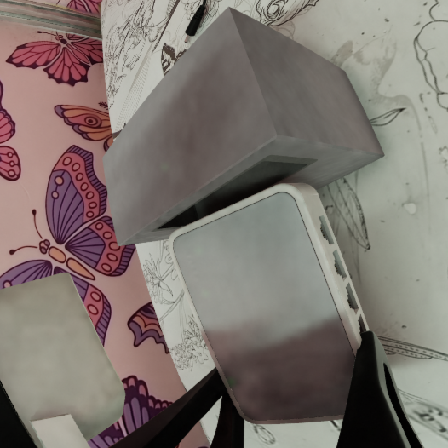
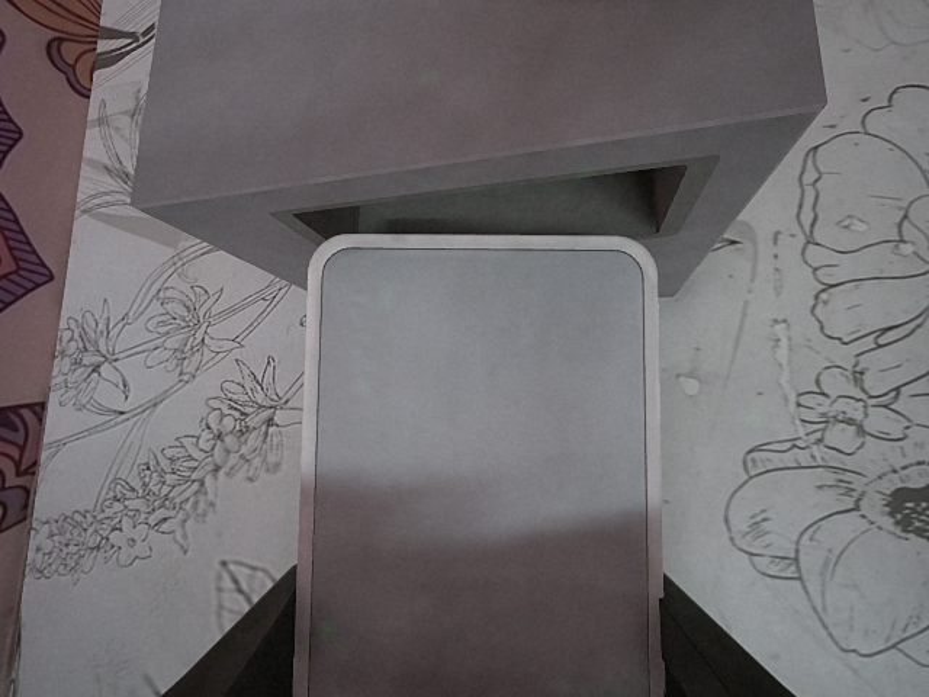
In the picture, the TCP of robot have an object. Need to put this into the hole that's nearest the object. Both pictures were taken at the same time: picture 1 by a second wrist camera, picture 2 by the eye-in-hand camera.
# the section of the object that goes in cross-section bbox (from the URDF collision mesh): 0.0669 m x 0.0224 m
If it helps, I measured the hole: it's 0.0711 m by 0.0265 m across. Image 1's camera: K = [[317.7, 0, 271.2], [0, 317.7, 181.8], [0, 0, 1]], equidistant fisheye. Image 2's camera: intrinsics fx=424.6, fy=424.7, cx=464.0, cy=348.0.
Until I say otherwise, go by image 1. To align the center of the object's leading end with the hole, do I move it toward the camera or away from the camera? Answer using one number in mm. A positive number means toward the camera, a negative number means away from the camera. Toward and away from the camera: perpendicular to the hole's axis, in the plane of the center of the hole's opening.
4.8

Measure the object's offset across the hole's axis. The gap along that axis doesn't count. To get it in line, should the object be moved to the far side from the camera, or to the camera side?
To the camera side, 4.8 mm.

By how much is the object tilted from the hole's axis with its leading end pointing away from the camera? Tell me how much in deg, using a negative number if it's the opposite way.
-5

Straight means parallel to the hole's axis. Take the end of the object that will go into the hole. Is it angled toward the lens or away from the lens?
Toward the lens

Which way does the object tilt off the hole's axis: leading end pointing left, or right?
left

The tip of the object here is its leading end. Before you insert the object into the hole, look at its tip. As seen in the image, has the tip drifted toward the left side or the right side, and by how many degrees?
The left side, 3 degrees

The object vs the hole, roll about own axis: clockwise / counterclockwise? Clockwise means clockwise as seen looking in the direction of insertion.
clockwise

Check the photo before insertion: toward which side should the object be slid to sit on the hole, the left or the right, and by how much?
The left, 2.9 mm

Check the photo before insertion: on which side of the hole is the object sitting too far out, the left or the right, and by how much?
The right, 2.9 mm
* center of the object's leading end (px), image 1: (233, 207)
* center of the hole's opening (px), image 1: (224, 200)
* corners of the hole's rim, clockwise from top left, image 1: (156, 229), (263, 160), (309, 164), (201, 223)
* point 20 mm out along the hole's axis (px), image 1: (238, 247)
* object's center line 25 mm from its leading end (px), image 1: (254, 264)
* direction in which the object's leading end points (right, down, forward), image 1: [-0.35, -0.92, 0.16]
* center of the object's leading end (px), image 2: (480, 250)
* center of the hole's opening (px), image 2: (481, 225)
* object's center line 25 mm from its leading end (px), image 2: (479, 366)
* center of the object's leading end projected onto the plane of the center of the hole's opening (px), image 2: (480, 237)
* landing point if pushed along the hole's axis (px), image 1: (231, 201)

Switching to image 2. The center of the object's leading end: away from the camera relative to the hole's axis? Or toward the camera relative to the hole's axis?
away
